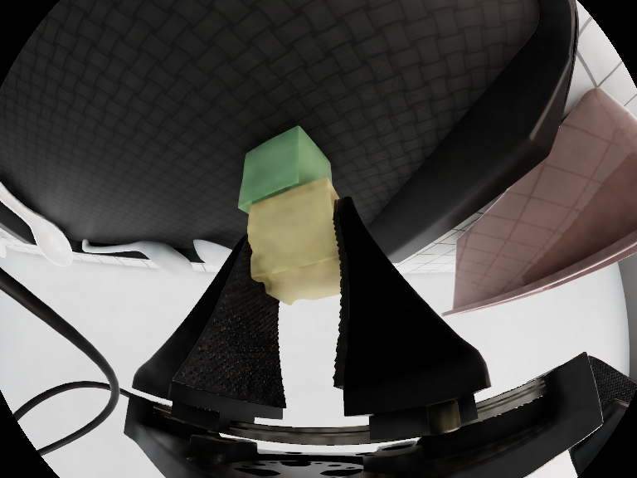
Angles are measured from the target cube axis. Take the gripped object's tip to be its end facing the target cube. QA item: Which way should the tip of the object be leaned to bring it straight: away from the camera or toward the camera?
The tip should be leaned 10° toward the camera.

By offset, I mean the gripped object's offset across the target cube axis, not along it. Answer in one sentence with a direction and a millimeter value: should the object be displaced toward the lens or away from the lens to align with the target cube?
It should be displaced 6.8 mm away from the lens.

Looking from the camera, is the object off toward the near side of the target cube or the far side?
Near side

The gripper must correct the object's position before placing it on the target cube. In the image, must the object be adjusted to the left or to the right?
To the left

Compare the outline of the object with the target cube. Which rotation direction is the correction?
Counterclockwise

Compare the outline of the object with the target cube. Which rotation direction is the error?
Clockwise

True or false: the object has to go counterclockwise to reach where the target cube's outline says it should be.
True.
